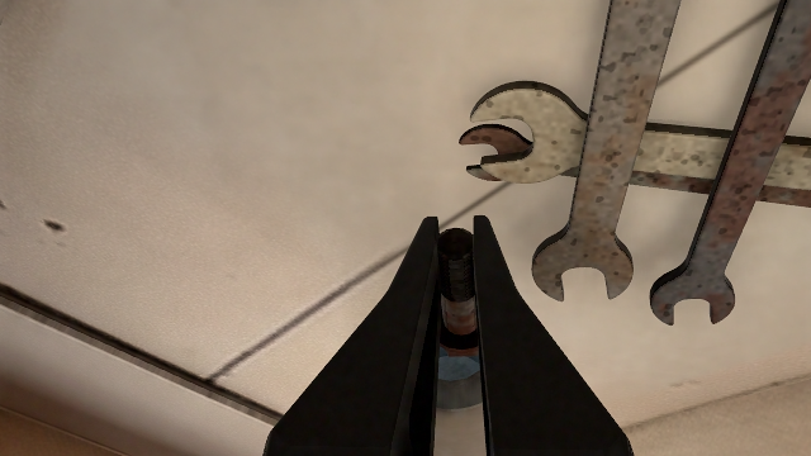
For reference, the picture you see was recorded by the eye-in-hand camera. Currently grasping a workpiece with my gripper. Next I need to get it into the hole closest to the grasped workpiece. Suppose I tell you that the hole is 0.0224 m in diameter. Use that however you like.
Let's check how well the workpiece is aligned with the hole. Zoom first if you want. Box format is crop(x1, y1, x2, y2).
crop(370, 216, 610, 456)
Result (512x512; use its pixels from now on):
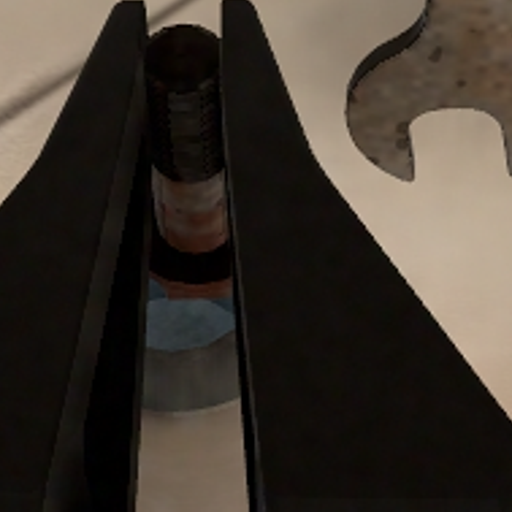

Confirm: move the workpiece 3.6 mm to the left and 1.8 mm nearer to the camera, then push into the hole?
Yes. It's already straight, so go ahead.

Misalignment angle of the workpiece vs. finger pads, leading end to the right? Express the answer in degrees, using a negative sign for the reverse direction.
0

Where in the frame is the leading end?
(198, 255)

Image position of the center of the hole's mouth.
(172, 274)

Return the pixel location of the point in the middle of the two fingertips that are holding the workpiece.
(185, 33)

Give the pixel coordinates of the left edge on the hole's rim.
(87, 278)

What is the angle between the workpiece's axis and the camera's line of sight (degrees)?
31°

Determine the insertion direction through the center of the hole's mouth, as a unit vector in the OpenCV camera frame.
[0.09, 0.65, 0.75]

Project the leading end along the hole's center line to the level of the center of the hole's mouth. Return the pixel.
(198, 261)
